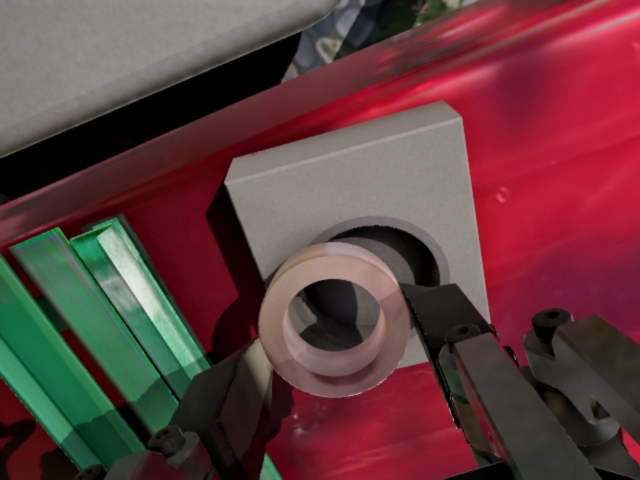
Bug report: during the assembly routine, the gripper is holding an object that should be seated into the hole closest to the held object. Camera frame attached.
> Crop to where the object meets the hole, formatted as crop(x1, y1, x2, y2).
crop(130, 120, 490, 480)
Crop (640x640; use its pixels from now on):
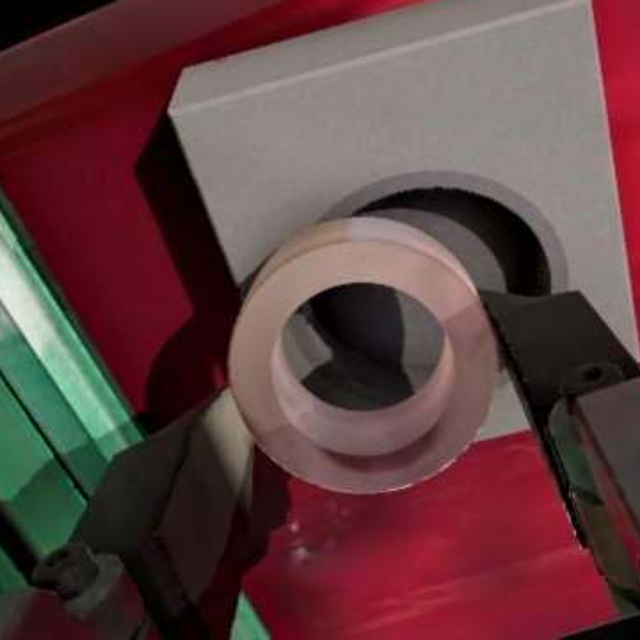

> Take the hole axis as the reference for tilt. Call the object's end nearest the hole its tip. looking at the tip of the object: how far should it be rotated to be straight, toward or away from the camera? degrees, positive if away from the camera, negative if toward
-17°

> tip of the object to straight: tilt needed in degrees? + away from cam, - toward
-17°

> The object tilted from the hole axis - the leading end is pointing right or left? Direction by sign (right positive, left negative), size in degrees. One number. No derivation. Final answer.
+1

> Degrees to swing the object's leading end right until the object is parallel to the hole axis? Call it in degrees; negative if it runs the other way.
-1
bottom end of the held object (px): (362, 335)
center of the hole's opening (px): (427, 298)
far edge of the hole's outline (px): (440, 395)
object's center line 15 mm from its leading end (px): (362, 366)
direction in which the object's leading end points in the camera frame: [0.03, -0.20, 0.98]
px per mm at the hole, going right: 5.5
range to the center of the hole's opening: 16.1 cm
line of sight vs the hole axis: 34 degrees
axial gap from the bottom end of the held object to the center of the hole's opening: 9.5 mm
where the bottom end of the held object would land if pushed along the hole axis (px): (359, 304)
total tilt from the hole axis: 17 degrees
